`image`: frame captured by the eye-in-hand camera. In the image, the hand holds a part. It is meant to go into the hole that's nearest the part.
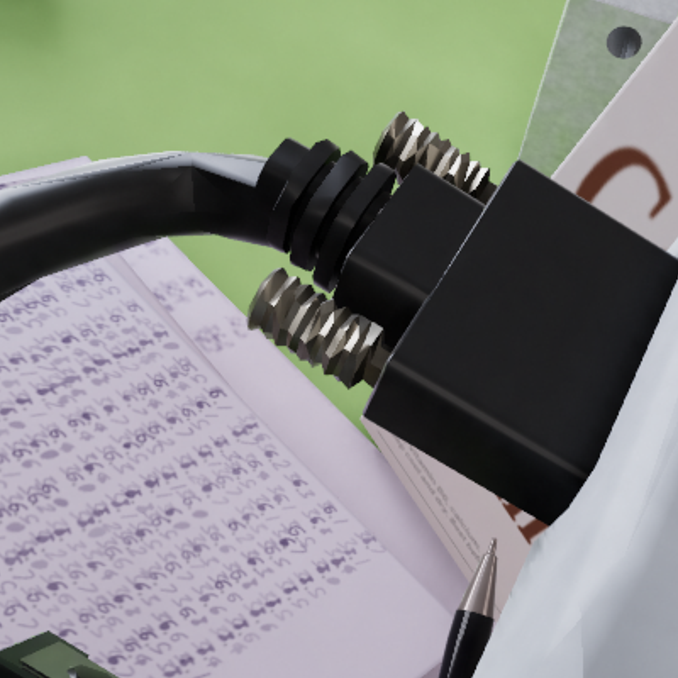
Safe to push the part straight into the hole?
No. Swing the part's back end 11° toward the viewer, pivoting on its leading end. Move the part 1.6 mm to the right and 1.8 mm toward the viewer. Then slide it straight in.
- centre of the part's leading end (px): (495, 537)
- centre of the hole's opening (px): (623, 42)
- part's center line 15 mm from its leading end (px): (476, 610)
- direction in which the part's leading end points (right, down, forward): [0.26, -0.94, 0.21]
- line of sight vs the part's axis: 77°
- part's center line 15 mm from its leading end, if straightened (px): (477, 607)
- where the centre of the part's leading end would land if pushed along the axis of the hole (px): (616, 47)
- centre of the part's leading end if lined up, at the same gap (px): (504, 535)
